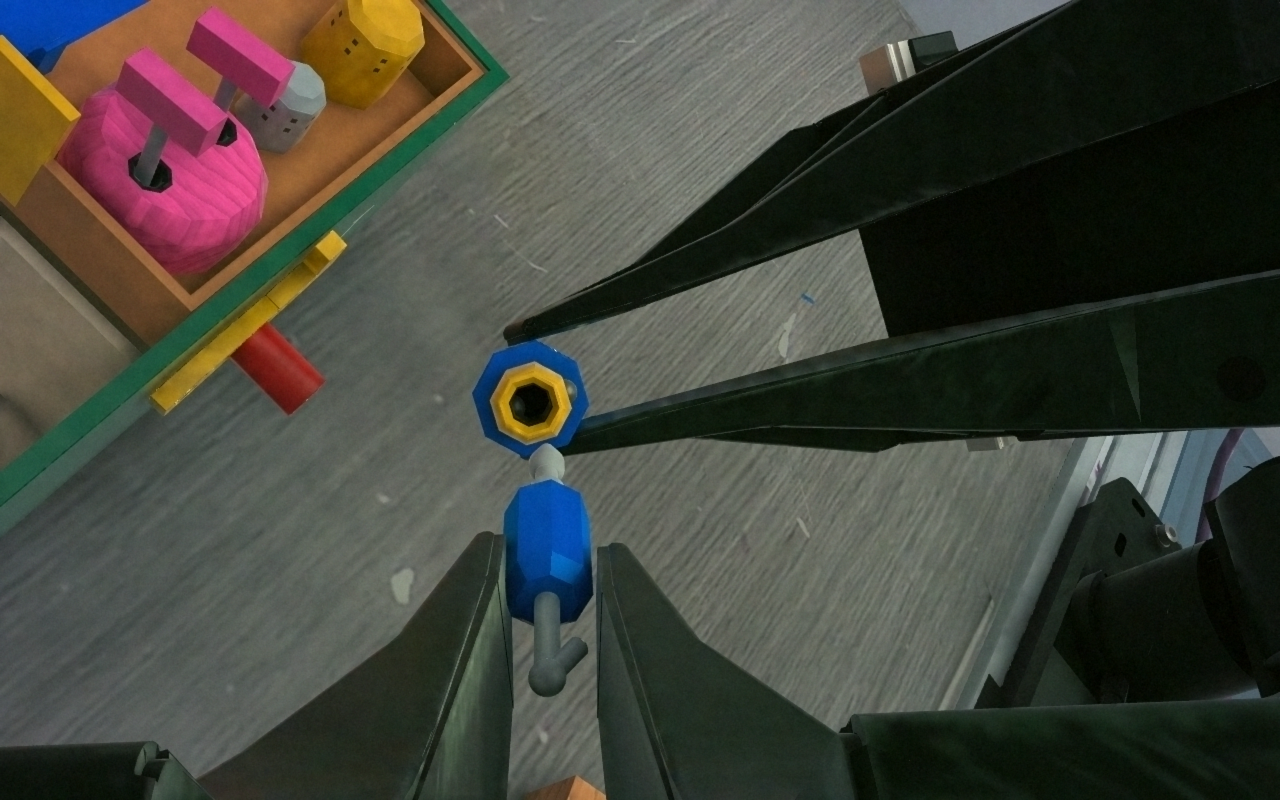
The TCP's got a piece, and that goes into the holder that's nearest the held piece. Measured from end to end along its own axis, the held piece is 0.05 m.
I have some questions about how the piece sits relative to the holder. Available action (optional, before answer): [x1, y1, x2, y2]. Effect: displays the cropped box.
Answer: [460, 310, 710, 560]
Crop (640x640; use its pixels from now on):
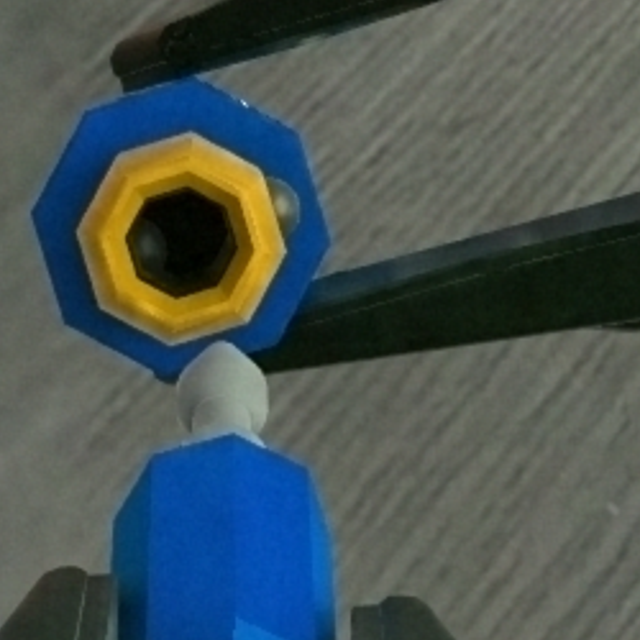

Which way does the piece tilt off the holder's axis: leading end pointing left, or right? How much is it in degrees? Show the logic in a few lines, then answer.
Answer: Leading end at (221, 355)
20 mm back along its center line: (222, 559)
If it were straight, that would be at (218, 406)
The difference has a component of 2.8 px right
At about 22.89 px/mm, that's 2.8 / 22.89 = 0.1 mm
Its rear end leans asin(0.1 / 20) = 0° that way
So: 0 deg

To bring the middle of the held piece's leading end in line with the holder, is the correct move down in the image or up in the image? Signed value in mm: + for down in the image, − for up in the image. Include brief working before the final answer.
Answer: Leading end at (221, 355), holder at (181, 242)
Gap along the axis ≈ 23.8 mm
Pushed straight in, it lands at (224, 307)
Its miss has a component of 64.9 px down in the image
Scale that way ≈ 17.81 px/mm
Offset = 64.9 / 17.81 = 3.6 mm
So: -3.6

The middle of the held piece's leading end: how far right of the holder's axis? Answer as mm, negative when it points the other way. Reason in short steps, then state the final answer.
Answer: Leading end at (221, 355), holder at (181, 242)
Gap along the axis ≈ 23.8 mm
Pushed straight in, it lands at (224, 307)
Its miss has a component of 42.3 px right
Scale that way ≈ 17.93 px/mm
Offset = 42.3 / 17.93 = 2.4 mm
So: 2.4

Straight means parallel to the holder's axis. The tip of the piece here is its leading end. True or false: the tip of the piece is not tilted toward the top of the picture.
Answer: False

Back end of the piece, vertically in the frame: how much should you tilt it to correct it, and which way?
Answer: 20°, up
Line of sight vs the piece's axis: 27 deg
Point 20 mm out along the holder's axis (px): (174, 274)
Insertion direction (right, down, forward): [-0.06, -0.08, 1.00]
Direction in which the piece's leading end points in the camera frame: [-0.06, -0.42, 0.91]
